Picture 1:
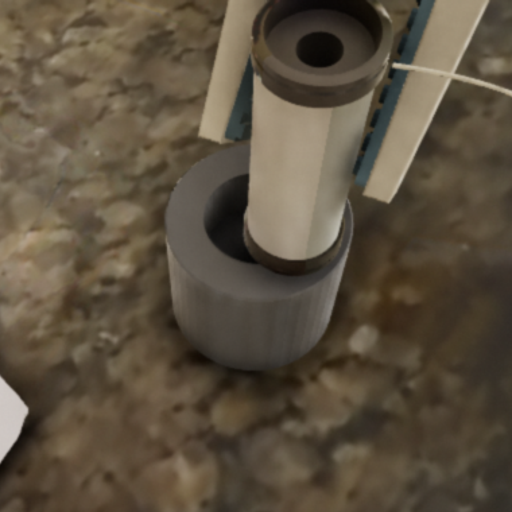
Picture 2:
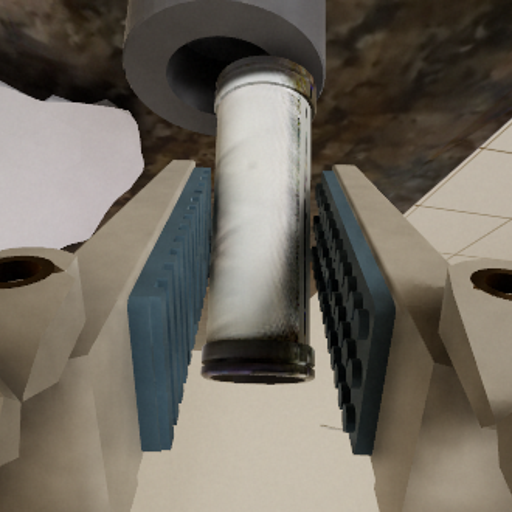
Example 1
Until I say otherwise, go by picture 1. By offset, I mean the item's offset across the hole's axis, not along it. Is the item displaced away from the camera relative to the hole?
No

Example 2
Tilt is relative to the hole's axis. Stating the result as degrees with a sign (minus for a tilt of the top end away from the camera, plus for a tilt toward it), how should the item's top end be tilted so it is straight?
-2°

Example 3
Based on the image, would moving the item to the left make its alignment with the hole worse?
No

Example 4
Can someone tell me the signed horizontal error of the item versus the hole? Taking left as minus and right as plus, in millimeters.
+7.5 mm
